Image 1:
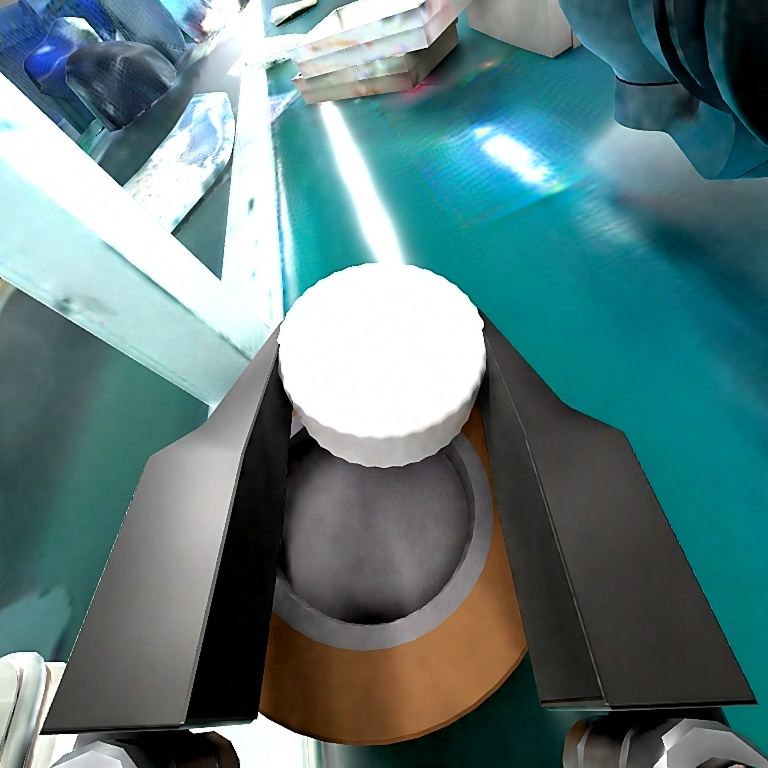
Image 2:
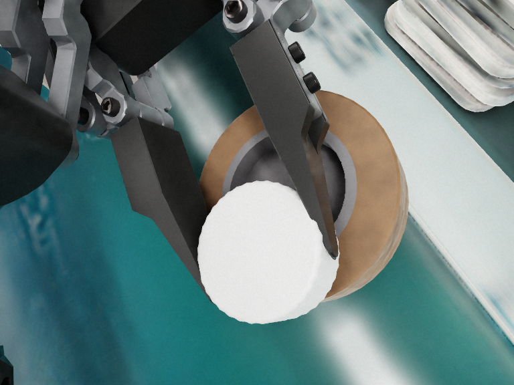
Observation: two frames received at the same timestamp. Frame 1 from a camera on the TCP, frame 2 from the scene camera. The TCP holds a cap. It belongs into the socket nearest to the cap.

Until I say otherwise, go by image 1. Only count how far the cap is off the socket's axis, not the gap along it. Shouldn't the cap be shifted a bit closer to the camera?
Yes

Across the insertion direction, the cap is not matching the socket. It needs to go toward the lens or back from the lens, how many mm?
Toward the lens, 20.9 mm.

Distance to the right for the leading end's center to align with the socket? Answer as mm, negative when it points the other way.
-7.0

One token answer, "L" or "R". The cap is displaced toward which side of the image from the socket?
R
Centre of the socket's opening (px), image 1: [366, 500]
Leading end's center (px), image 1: [384, 380]
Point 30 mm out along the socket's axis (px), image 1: [349, 445]
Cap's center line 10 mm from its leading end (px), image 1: [382, 353]
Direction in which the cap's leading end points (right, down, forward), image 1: [0.04, 0.49, 0.87]
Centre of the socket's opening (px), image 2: [282, 190]
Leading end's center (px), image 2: [277, 253]
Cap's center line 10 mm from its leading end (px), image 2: [261, 250]
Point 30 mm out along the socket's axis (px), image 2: [233, 163]
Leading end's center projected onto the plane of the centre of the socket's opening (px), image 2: [291, 255]
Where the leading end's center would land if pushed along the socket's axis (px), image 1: [385, 402]
